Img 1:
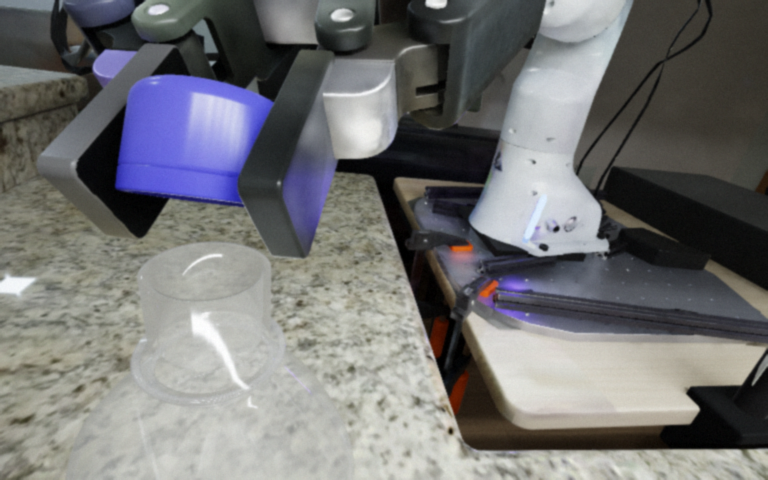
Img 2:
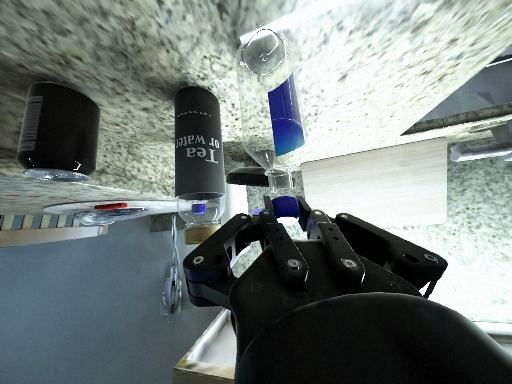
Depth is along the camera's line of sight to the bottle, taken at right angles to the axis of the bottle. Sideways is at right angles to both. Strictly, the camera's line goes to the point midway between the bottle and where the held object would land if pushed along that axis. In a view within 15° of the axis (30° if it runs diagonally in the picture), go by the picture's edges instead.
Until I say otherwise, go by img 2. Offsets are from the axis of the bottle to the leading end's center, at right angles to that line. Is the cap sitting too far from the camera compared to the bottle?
No
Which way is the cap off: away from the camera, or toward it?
toward
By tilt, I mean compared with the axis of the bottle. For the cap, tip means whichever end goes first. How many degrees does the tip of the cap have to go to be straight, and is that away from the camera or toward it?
25.1°, toward the camera
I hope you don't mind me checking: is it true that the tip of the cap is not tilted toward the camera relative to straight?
Yes
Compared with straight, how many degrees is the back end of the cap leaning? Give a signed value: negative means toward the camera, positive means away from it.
-25.1°
